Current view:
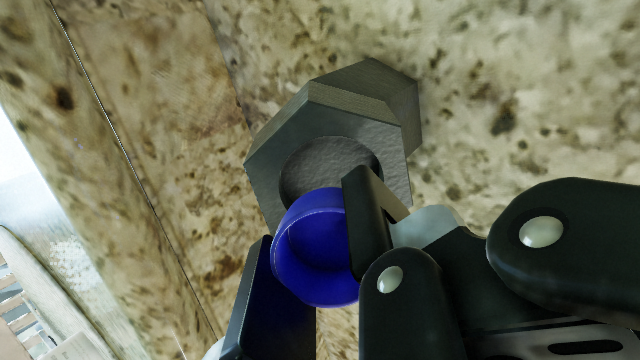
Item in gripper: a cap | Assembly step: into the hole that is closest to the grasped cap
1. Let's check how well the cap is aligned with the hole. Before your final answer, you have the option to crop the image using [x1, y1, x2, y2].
[190, 90, 440, 340]
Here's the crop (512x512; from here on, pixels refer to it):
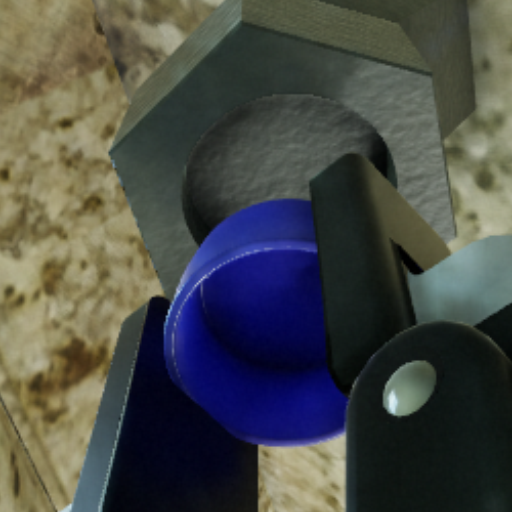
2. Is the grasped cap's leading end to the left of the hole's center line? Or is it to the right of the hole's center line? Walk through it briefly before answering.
Leading end at [289, 286], hole at [289, 198]
Gap along the axis ≈ 19.1 mm
Pushed straight in, it lands at [284, 217]
Its miss has a component of 6.5 px left
Scale that way ≈ 6.13 px/mm
Offset = 6.5 / 6.13 = 1.1 mm
Answer: Left
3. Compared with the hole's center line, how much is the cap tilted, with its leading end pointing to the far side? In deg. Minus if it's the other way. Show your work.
Leading end at [289, 286]
10 mm back along its center line: [288, 328]
If it were straight, that would be at [292, 332]
The difference has a component of 4.6 px to the near side
At about 6.22 px/mm, that's 4.6 / 6.22 = 0.7 mm
Its rear end leans asin(0.7 / 10) = 4° that way, so its leading end points to the far side
Answer: 4
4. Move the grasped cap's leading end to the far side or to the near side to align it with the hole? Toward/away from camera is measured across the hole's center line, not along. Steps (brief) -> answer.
Leading end at [289, 286], hole at [289, 198]
Gap along the axis ≈ 19.1 mm
Pushed straight in, it lands at [284, 217]
Its miss has a component of 18.9 px to the far side
Scale that way ≈ 5.34 px/mm
Offset = 18.9 / 5.34 = 3.5 mm
Answer: Near side
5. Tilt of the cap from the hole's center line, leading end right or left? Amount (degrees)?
Right, 3°
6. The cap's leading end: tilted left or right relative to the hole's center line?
Right
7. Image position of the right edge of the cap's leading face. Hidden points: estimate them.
[391, 281]
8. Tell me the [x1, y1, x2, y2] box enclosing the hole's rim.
[181, 93, 397, 288]
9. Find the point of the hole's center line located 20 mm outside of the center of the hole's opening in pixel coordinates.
[295, 268]
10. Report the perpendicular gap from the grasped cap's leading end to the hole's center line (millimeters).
3.7 mm
